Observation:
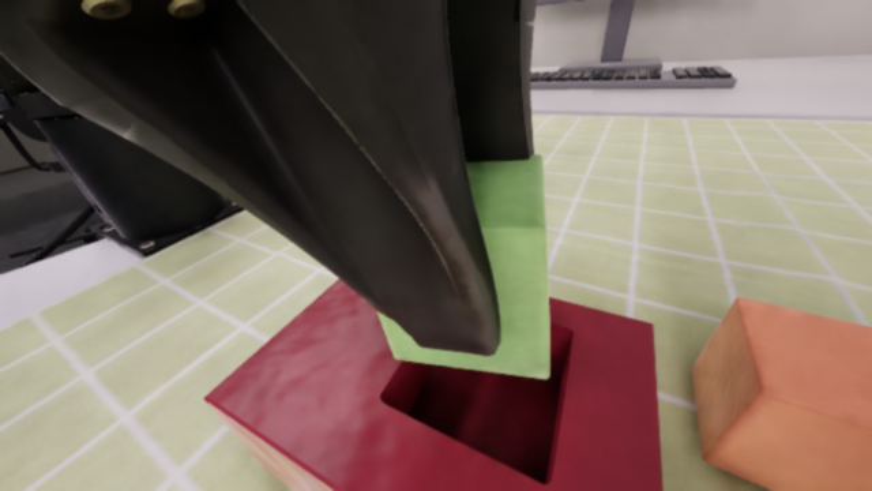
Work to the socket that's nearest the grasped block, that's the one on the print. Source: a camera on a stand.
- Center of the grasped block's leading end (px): (476, 309)
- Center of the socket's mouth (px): (484, 361)
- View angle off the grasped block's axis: 46°
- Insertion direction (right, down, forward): [0.08, 0.83, 0.55]
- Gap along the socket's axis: 7.5 mm
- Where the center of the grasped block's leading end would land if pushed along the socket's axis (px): (476, 329)
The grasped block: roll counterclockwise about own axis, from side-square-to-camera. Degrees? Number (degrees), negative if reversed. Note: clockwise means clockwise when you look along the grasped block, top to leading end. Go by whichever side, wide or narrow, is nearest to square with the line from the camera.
-14
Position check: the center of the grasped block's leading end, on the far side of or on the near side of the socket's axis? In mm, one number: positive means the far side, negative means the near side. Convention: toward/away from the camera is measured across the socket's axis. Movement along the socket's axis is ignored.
10.0
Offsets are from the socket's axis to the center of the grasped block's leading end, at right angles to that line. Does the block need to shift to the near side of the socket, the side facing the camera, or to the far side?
near
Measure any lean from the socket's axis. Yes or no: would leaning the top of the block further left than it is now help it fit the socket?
no
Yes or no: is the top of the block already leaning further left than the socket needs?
yes
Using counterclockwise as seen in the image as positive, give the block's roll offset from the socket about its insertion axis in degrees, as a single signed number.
12
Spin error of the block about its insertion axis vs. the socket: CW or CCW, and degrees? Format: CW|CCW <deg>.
CCW 12
